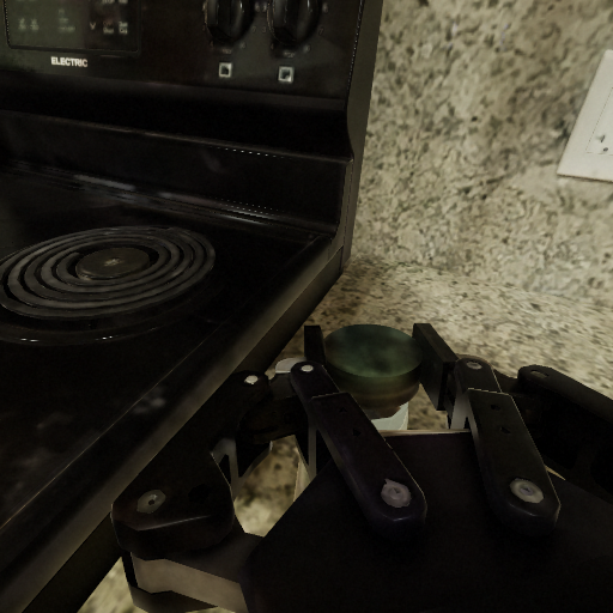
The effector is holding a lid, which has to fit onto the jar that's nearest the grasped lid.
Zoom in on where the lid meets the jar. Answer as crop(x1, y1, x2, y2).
crop(280, 300, 450, 470)
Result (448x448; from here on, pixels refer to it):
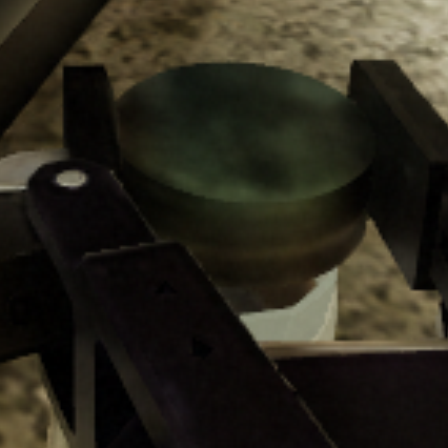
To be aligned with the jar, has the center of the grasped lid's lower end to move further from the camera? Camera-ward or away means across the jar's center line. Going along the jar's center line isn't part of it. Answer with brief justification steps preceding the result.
Lower end at (232, 201), jar at (225, 229)
Gap along the axis ≈ 4.7 mm
Pushed straight on, it lands at (228, 221)
Its miss has a component of 8.8 px further from the camera
Scale that way ≈ 4.1 px/mm
Offset = 8.8 / 4.1 = 2.1 mm
Answer: no
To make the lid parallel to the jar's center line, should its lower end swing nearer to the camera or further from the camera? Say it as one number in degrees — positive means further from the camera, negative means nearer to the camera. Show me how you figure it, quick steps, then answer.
Lower end at (232, 201)
10 mm back along its center line: (236, 151)
If it were straight, that would be at (241, 157)
The difference has a component of 5.3 px further from the camera
At about 3.9 px/mm, that's 5.3 / 3.9 = 1.4 mm
Its rear end leans asin(1.4 / 10) = 8° that way, so its lower end points nearer to the camera
Answer: 8
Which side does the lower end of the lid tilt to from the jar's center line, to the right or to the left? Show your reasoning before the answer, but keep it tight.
Lower end at (232, 201)
10 mm back along its center line: (236, 151)
If it were straight, that would be at (241, 157)
The difference has a component of 6.3 px to the left
At about 6.15 px/mm, that's 6.3 / 6.15 = 1.0 mm
Its rear end leans asin(1.0 / 10) = 6° that way, so its lower end points to the right
Answer: right
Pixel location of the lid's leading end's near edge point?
(213, 286)
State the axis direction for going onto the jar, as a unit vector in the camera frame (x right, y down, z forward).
[-0.05, 0.84, 0.55]
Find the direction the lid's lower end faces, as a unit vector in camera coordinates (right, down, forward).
[0.01, 0.91, 0.41]
